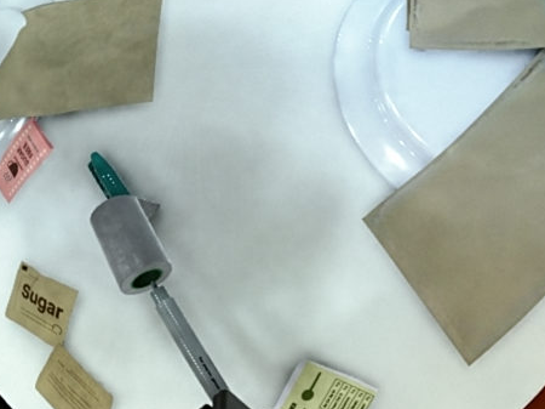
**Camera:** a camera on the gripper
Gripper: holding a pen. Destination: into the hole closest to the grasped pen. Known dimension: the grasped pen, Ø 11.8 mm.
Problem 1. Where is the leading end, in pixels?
(151, 281)
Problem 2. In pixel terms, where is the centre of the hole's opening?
(146, 279)
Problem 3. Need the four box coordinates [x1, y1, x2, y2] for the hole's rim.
[132, 270, 160, 287]
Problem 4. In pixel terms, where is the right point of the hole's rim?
(160, 272)
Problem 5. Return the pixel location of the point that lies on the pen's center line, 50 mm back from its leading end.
(197, 359)
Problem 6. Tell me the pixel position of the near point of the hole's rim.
(143, 273)
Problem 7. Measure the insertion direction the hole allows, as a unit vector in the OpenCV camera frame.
[-0.48, -0.78, 0.41]
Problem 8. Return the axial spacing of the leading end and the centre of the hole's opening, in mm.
0.9 mm
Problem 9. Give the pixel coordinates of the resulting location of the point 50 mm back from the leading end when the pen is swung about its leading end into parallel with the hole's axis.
(194, 361)
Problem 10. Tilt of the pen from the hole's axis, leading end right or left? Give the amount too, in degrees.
Left, 3°
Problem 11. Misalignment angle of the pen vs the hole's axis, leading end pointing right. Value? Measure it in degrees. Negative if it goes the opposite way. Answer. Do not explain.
-3
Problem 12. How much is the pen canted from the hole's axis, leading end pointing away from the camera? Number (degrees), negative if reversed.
1
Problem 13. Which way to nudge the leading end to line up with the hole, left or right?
Left
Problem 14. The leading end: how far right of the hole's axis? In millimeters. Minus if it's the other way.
1.9
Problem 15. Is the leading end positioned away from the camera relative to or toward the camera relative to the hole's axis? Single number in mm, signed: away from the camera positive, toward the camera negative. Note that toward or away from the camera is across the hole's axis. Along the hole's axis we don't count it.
3.6
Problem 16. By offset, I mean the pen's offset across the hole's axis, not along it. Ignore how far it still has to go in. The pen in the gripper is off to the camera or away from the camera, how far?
Away from the camera, 3.6 mm.
